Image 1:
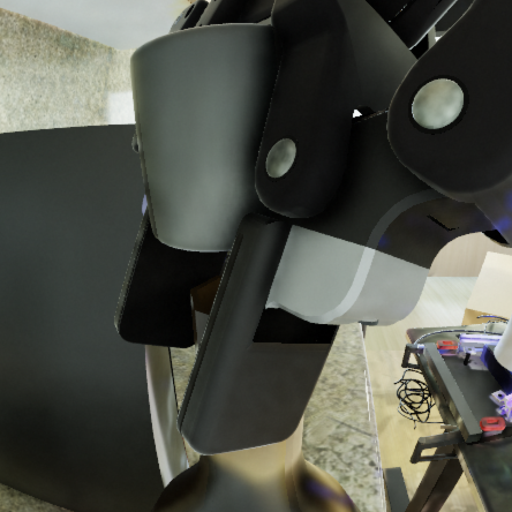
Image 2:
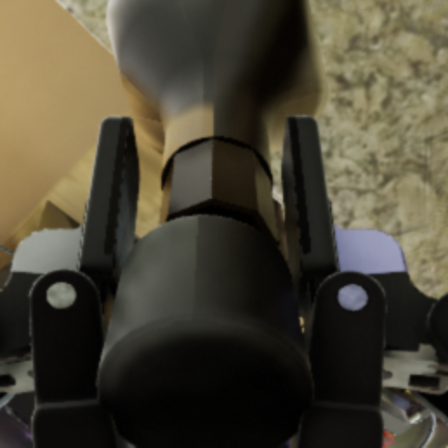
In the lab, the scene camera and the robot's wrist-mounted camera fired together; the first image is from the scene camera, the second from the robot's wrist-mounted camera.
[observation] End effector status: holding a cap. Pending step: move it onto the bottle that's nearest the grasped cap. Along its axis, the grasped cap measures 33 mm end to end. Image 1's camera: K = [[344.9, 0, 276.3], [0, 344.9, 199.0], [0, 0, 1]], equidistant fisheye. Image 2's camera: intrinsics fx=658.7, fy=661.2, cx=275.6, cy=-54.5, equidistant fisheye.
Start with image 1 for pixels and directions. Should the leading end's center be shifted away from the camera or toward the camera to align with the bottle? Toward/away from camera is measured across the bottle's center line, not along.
Away
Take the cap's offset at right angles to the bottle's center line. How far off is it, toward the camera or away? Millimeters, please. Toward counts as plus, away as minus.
+4 mm
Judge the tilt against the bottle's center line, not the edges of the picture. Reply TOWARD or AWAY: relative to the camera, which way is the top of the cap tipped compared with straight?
TOWARD
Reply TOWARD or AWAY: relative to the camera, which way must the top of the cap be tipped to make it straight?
AWAY
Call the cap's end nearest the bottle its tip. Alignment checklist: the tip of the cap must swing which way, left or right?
left
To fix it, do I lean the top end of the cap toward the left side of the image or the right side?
Right side
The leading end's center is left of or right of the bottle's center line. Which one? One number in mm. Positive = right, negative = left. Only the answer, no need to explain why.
-3
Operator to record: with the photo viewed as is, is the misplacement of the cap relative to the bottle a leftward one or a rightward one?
Leftward
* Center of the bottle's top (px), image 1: (248, 294)
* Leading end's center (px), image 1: (235, 223)
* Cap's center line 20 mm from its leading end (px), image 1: (222, 115)
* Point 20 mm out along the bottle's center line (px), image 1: (248, 201)
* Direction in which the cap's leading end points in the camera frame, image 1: [0.09, 0.97, 0.24]
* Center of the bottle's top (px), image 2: (216, 248)
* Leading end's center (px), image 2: (206, 284)
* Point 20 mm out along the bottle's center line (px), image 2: (216, 313)
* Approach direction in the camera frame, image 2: [-0.07, -0.20, 0.98]
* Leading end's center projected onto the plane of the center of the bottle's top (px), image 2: (207, 233)
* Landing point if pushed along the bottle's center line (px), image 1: (235, 302)
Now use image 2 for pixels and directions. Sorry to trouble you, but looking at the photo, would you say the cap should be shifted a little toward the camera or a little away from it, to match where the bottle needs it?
away
